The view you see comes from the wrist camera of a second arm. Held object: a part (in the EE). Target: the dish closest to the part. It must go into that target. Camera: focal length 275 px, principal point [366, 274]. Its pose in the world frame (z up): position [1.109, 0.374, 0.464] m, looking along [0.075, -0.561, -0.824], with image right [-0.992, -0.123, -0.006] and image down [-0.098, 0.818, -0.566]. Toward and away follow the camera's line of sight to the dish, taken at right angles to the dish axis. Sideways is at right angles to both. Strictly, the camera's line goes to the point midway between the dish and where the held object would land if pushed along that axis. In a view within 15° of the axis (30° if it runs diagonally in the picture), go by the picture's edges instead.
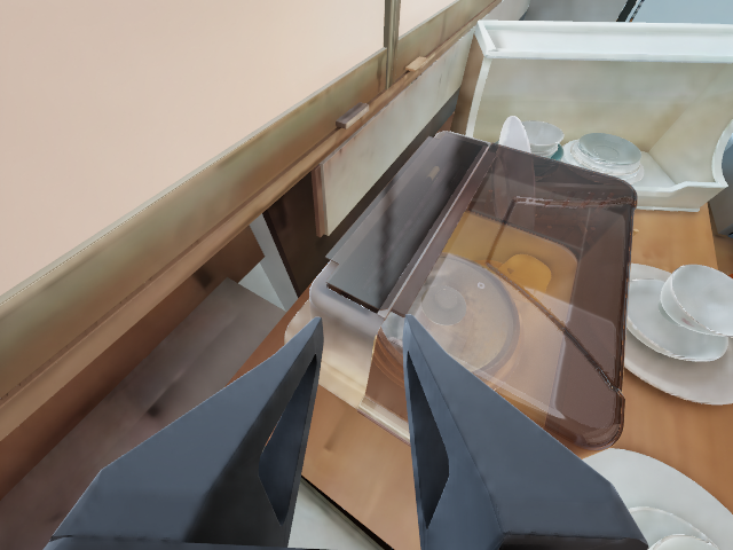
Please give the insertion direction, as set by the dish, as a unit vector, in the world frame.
[0.00, 0.00, -1.00]
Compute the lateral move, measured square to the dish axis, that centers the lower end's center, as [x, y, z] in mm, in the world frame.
[2.1, 5.6, 0.0]
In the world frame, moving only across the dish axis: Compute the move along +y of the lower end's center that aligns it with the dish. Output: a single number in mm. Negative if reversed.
5.6
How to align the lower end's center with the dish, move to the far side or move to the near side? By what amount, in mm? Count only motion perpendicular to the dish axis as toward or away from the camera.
Hard to tell from this view: somewhere between 12.0 mm to the near side and 1.0 mm to the near side. A closer look or another angle would help.
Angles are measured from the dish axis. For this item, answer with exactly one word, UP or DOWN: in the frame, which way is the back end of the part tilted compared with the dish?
DOWN
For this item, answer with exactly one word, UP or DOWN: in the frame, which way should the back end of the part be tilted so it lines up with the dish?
UP
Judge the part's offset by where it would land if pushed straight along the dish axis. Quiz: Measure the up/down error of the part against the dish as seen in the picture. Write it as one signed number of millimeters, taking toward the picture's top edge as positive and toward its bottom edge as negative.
+3.8 mm
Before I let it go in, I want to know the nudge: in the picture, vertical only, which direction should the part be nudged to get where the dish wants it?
Down
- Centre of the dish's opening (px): [672, 315]
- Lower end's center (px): [674, 311]
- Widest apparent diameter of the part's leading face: 39 px
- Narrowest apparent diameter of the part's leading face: 23 px
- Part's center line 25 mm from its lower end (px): [690, 306]
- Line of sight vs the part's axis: 51°
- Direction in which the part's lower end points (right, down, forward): [0.00, 0.46, 0.89]
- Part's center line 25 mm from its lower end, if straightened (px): [688, 304]
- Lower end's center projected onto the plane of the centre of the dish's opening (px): [671, 312]
